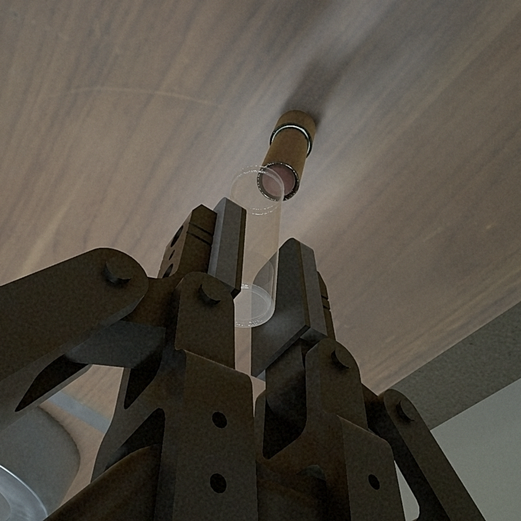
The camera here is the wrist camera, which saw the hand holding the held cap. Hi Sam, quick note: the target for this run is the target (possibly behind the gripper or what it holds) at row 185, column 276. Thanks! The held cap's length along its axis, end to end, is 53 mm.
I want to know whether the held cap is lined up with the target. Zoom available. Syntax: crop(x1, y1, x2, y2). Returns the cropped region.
crop(210, 160, 310, 260)
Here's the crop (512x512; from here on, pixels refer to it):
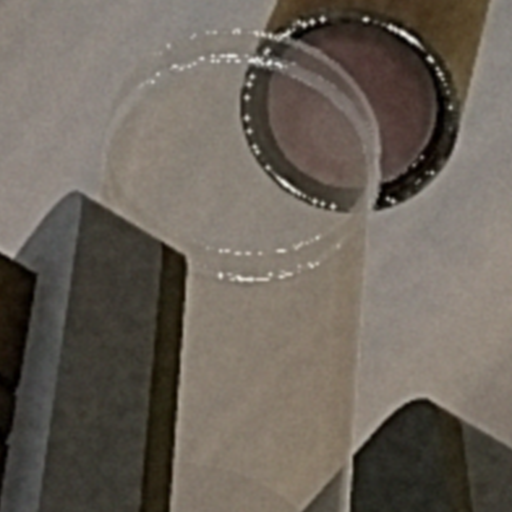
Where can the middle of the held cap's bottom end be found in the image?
[242, 145]
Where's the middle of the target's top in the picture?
[342, 133]
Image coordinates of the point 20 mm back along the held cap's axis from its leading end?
[216, 340]
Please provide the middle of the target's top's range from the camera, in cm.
16.4 cm
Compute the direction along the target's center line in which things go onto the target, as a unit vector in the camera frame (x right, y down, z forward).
[0.17, -0.54, 0.83]
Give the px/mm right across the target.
15.0
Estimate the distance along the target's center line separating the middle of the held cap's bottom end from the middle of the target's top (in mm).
3.8
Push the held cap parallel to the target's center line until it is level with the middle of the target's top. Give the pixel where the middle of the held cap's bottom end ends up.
[252, 121]
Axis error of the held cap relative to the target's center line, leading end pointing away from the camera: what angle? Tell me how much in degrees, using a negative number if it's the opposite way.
-9
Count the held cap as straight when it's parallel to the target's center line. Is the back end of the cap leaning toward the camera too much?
No
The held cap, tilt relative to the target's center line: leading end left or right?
Left
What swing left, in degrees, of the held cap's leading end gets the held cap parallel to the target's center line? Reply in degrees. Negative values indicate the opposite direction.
-8
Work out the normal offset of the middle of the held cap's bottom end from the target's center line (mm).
6.1
